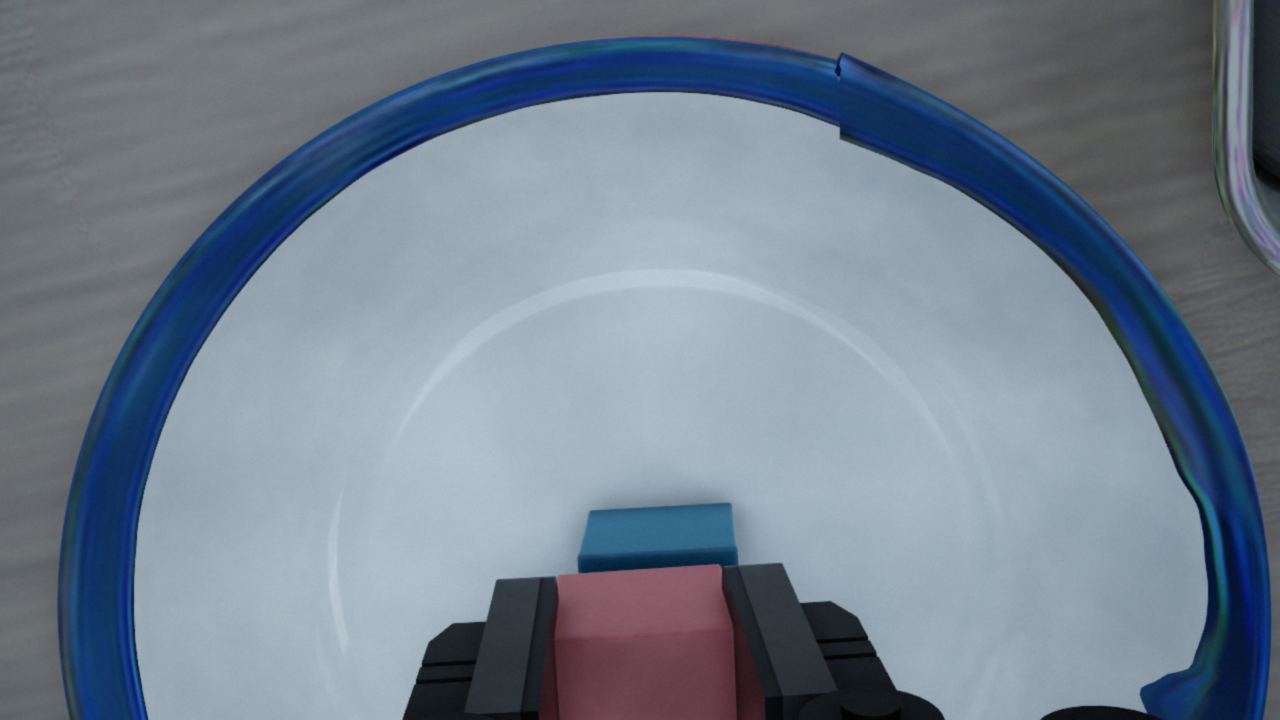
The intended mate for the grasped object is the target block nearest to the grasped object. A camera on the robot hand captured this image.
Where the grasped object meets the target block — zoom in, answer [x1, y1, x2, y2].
[500, 400, 820, 720]
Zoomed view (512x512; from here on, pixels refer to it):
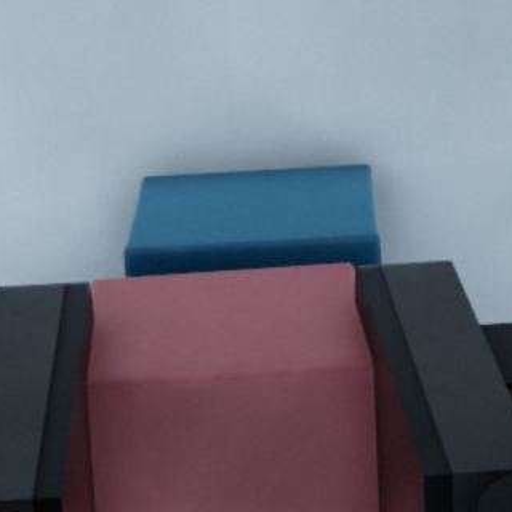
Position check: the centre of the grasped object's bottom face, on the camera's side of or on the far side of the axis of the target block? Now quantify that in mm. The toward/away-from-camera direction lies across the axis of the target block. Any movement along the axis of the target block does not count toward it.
far side, 1.0 mm
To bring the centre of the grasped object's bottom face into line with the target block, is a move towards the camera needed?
yes
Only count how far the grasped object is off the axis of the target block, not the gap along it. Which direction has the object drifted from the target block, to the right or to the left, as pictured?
It has drifted to the left.
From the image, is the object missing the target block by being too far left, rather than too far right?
Yes
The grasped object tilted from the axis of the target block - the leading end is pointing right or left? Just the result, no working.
left
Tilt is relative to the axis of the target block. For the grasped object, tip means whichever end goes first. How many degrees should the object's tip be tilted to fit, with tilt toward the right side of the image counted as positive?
3°
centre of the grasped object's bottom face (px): (229,390)
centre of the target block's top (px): (259,365)
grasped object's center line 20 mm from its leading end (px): (236,506)
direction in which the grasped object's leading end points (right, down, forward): [-0.02, -0.19, 0.98]
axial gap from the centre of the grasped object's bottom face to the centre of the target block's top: 3.0 mm
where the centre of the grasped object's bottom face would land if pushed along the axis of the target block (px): (230,375)
